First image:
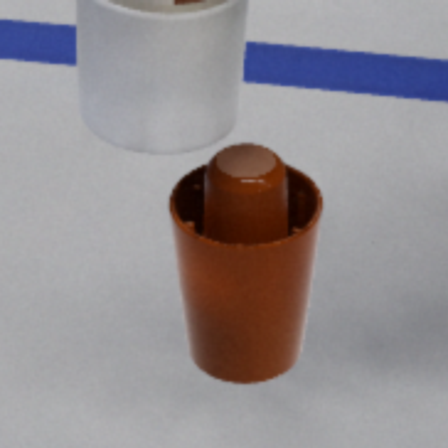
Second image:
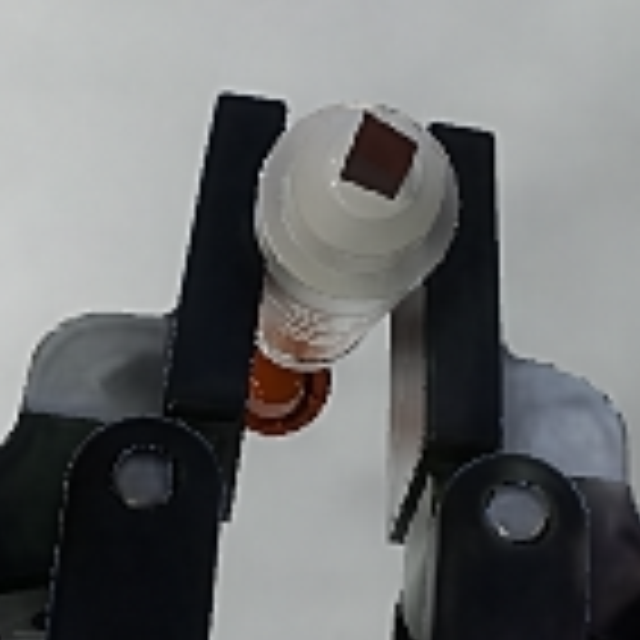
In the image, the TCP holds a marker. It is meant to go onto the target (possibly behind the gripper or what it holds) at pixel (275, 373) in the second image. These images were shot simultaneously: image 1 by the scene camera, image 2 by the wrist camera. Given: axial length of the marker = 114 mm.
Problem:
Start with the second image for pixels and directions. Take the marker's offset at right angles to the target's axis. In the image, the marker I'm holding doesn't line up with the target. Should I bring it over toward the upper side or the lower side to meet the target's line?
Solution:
lower

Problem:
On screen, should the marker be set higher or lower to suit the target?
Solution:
lower

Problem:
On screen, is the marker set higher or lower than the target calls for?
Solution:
higher

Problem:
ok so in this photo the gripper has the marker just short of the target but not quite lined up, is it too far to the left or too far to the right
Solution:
too far to the right

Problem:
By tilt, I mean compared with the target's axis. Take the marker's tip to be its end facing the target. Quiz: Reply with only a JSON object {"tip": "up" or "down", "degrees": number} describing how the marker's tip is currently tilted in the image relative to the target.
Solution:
{"tip": "up", "degrees": 4}

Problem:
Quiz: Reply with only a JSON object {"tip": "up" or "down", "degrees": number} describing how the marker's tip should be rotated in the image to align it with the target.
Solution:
{"tip": "down", "degrees": 4}

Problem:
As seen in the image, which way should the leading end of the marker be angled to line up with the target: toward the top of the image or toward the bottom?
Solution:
bottom
